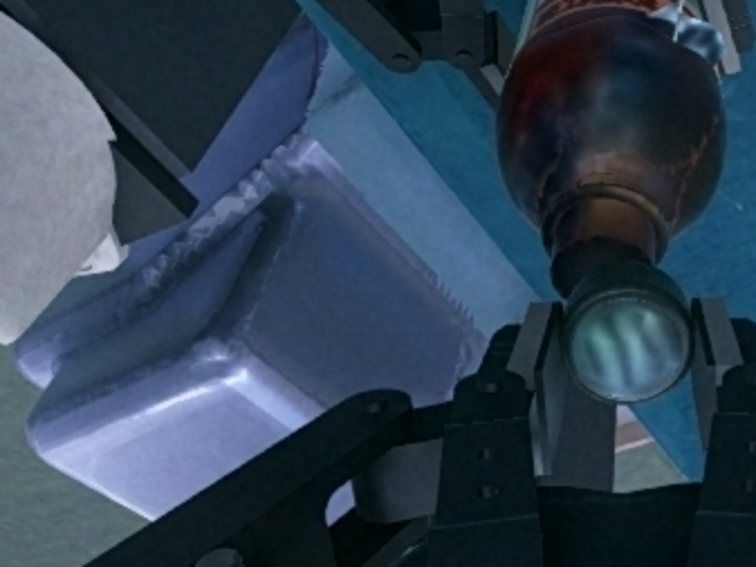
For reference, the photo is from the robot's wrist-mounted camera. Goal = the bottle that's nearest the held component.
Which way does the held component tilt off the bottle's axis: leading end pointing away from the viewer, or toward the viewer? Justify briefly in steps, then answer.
If it were straight, the held component would be seen about 45° from end-on
It's seen about 24° from end-on
Its back end leans 45 - 24 = 21° toward the viewer, so its leading end points away from the viewer
=> away
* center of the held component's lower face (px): [627, 319]
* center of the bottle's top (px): [602, 276]
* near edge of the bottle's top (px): [604, 234]
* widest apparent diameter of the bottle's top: 106 px
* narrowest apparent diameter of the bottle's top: 78 px
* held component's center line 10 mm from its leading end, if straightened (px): [626, 351]
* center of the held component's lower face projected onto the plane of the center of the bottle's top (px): [629, 277]
